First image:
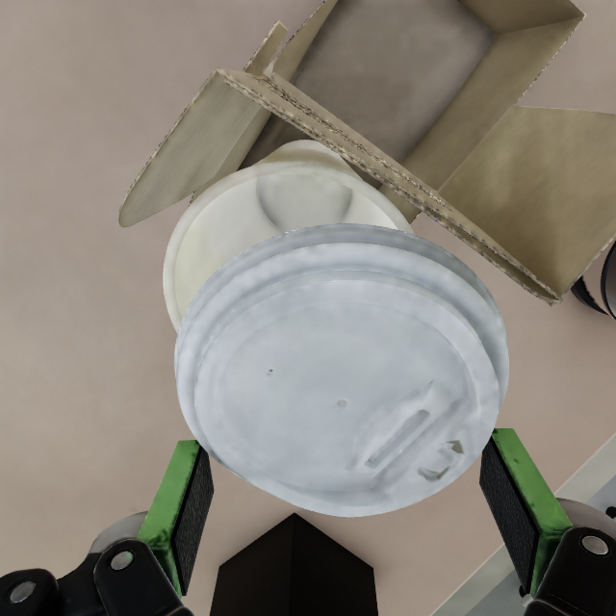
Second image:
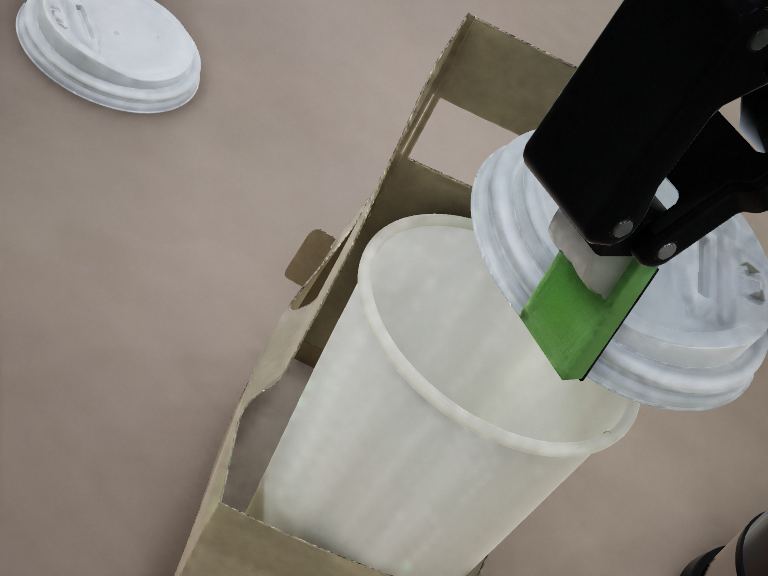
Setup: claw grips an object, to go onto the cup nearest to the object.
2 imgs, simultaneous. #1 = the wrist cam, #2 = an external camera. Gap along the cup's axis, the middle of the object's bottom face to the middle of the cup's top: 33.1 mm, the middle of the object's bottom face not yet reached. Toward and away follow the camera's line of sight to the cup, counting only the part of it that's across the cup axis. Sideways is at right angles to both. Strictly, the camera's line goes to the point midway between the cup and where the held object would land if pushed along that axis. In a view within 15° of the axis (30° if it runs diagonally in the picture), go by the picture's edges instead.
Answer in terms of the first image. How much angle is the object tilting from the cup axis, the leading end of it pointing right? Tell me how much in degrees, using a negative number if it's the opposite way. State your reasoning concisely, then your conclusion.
Leading end at x=339, y=377
10 mm back along its center line: x=341, y=402
If it were straight, that would be at x=341, y=399
The difference has a component of 0.5 px right
At about 3.78 px/mm, that's 0.5 / 3.78 = 0.1 mm
Its rear end leans asin(0.1 / 10) = 1° that way, so its leading end points left
So: -1
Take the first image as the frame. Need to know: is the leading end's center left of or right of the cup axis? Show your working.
Leading end at x=339, y=377, cup at x=295, y=298
Gap along the axis ≈ 33.1 mm
Pushed straight on, it lands at x=335, y=322
Its miss has a component of 39.3 px right
Scale that way ≈ 2.93 px/mm
Offset = 39.3 / 2.93 = 13.4 mm
So: right
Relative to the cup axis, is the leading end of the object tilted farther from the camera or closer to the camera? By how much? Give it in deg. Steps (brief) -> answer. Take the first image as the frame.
If it were straight, the object would be seen about 35° from end-on
It's seen about 40° from end-on
Its rear end leans 40 - 35 = 5° farther from the camera, so its leading end points closer to the camera
So: 5° closer
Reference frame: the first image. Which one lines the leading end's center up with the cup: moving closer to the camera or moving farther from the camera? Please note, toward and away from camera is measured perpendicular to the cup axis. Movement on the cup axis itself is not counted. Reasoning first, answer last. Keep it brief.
The first image: leading end at x=339, y=377, cup at x=295, y=298
The second image: leading end at x=618, y=269, cup at x=506, y=323
Let g be the gap along the axis, d the offset away from the first image's camera, and s the offset to the right in the first image
s ≈ 13.4 mm
In the first image it looks 21.4 mm out along the axis: 0.43 g + 0.9 d - 0.09 s = 21.4
In the second image it looks 29.5 mm out along the axis: 0.81 g - 0.37 d + 0.45 s = 29.5
Solving: g = 33.2 mm, d = 9.3 mm
So: closer
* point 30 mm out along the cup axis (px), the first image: x=291, y=344
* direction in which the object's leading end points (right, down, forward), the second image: [-0.47, 0.61, 0.64]
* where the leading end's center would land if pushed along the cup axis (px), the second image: x=557, y=348
